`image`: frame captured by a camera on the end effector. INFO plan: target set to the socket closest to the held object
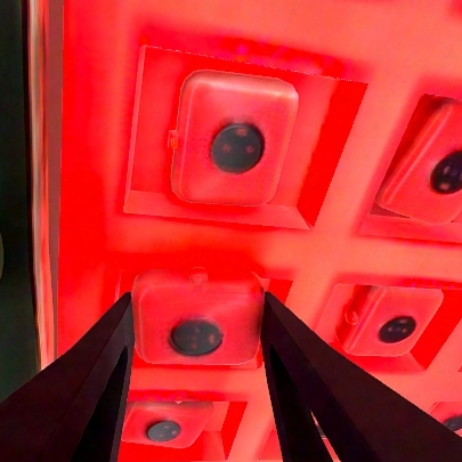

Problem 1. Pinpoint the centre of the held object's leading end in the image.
[197, 308]
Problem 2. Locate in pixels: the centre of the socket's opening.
[197, 324]
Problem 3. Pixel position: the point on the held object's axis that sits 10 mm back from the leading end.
[197, 333]
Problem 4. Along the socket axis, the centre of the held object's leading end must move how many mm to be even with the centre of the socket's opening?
5.0 mm
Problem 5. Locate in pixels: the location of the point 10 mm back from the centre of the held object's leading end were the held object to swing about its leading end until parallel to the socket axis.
[200, 334]
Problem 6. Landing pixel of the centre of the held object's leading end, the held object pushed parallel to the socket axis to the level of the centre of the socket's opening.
[195, 296]
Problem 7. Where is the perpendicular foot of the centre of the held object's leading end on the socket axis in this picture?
[198, 337]
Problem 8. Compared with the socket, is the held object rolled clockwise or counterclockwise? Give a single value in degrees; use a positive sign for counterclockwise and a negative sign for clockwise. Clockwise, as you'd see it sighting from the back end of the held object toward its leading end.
9
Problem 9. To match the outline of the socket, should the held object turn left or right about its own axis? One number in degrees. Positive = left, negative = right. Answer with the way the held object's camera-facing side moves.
-9
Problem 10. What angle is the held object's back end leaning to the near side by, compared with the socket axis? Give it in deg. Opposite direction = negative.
3
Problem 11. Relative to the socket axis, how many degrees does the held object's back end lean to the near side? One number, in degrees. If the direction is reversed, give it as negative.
3
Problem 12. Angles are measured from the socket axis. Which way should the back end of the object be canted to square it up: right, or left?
It should be canted right.
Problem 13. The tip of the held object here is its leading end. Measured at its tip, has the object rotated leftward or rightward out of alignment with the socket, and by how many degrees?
Rightward, 5°
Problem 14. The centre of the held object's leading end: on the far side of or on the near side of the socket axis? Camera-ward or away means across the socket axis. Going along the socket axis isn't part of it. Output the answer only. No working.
Near side
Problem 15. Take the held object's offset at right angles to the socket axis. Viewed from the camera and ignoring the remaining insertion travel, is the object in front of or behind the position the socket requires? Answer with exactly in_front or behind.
in_front
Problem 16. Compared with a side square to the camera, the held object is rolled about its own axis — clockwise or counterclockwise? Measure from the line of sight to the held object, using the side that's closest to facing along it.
Clockwise
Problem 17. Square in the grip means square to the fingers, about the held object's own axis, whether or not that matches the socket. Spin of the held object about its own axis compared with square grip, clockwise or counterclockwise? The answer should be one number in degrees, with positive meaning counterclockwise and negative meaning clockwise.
-1
